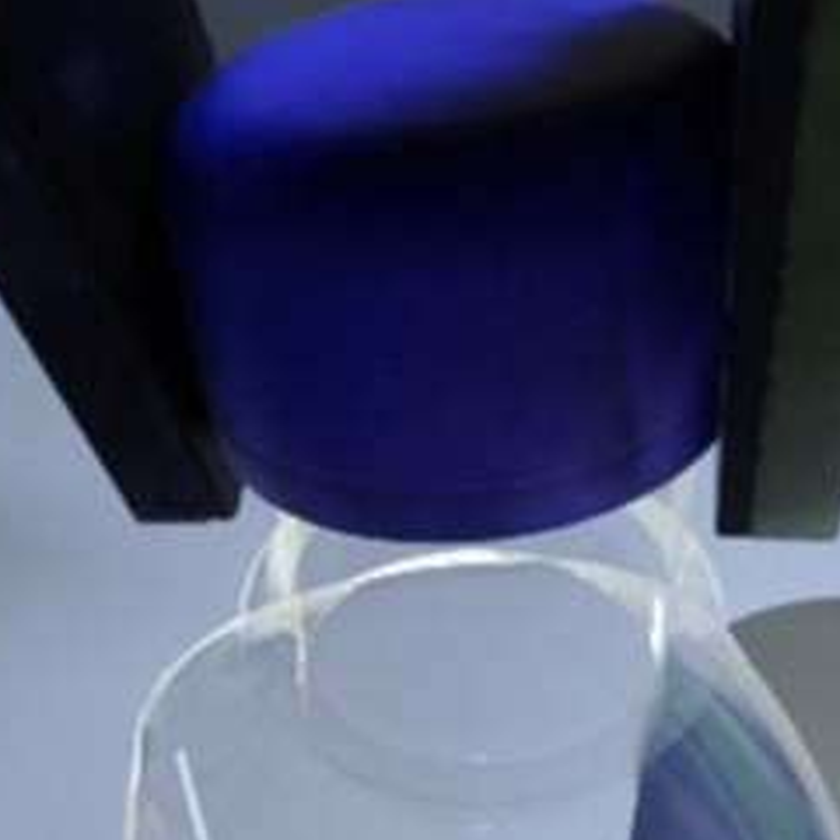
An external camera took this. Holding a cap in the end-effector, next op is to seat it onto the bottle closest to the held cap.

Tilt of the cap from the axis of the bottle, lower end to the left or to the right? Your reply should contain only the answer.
right

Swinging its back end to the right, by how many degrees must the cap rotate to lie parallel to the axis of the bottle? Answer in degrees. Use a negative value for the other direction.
5

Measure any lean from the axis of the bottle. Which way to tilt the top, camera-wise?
Toward the camera.

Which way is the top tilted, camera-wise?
Away from the camera.

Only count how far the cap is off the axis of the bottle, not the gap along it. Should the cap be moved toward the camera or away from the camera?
toward the camera

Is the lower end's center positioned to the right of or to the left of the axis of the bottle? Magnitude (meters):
left, 0.001 m
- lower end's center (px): (471, 388)
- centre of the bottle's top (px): (479, 580)
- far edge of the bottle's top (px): (480, 441)
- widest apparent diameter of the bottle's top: 449 px
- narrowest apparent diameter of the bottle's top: 314 px
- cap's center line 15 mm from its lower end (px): (448, 140)
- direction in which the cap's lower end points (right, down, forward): [0.15, 0.75, 0.65]
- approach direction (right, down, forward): [0.07, 0.70, 0.71]
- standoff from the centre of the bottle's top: 0.015 m
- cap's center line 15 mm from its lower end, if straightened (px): (473, 147)
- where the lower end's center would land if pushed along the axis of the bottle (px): (470, 564)
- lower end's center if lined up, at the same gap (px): (481, 404)
